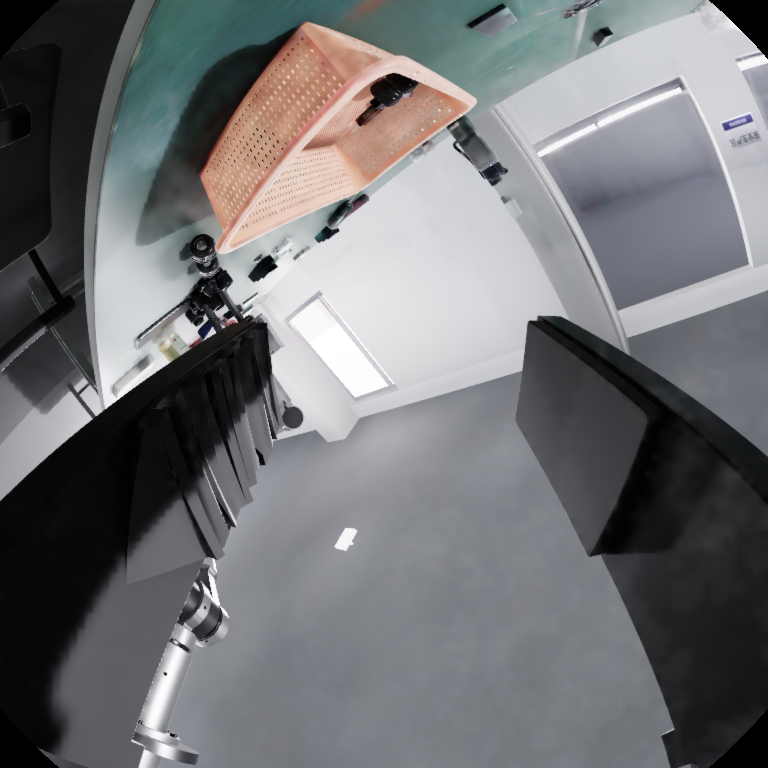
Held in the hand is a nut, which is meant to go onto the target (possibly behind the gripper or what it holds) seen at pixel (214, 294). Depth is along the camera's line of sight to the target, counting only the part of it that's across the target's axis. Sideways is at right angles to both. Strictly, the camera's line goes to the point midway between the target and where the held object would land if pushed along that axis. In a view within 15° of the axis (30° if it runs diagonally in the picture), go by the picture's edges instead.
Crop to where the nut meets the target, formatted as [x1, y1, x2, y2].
[180, 250, 280, 350]
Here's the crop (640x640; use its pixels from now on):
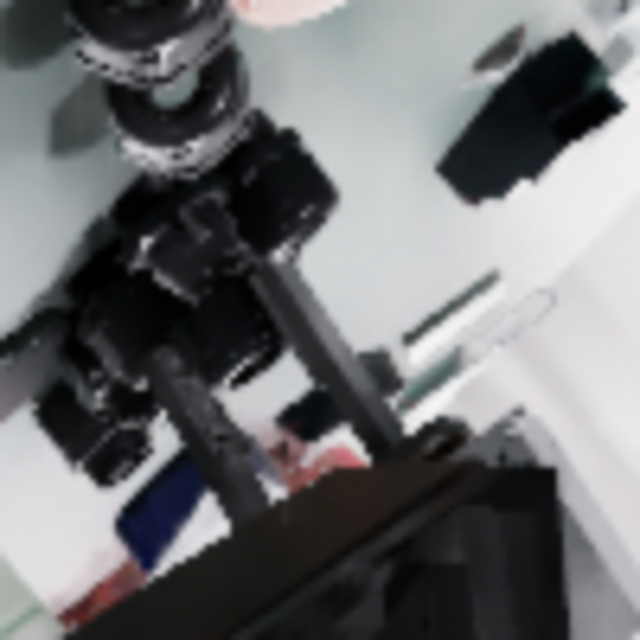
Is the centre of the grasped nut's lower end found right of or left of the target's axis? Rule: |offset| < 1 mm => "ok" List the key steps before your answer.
Leading end at [217, 304], target at [223, 283]
Gap along the axis ≈ 5.2 mm
Pushed straight on, it lands at [208, 293]
Its miss has a component of 18.0 px left
Scale that way ≈ 2.96 px/mm
Offset = 18.0 / 2.96 = 6.1 mm
Answer: left
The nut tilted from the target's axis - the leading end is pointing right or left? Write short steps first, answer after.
Leading end at [217, 304]
20 mm back along its center line: [247, 351]
If it were straight, that would be at [253, 348]
The difference has a component of 6.6 px left
At about 2.97 px/mm, that's 6.6 / 2.97 = 2.2 mm
Its rear end leans asin(2.2 / 20) = 6° that way, so its leading end points right
Answer: right
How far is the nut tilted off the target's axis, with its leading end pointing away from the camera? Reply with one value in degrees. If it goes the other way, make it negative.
6
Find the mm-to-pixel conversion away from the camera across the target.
0.5
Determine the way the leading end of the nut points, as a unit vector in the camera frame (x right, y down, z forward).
[-0.55, -0.81, -0.20]
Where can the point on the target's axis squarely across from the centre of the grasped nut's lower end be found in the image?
[232, 294]
